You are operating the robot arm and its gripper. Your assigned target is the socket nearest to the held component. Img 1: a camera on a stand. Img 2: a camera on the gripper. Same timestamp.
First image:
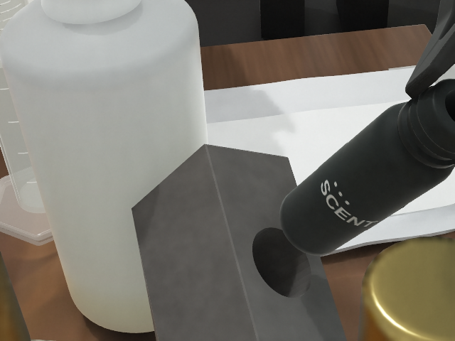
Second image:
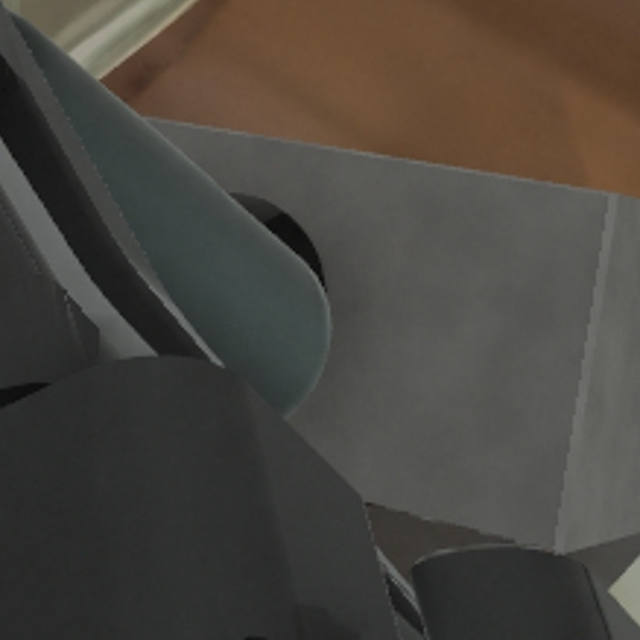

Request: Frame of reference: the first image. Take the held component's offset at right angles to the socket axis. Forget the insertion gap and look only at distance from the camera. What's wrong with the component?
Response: Too far from the camera.
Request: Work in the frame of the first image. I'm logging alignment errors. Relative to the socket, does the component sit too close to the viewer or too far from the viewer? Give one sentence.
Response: It sits too far from the viewer.
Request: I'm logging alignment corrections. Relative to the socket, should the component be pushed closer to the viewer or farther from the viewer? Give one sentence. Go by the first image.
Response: It should be pushed closer to the viewer.
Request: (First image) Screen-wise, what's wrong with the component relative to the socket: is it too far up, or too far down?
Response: It's too far up on the screen.
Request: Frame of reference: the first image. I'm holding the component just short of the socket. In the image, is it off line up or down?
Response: up
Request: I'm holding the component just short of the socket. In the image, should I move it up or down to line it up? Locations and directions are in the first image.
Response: down
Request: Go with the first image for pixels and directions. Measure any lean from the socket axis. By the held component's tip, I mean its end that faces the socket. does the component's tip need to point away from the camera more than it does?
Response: no
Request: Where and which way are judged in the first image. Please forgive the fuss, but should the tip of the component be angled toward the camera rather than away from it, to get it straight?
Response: Yes
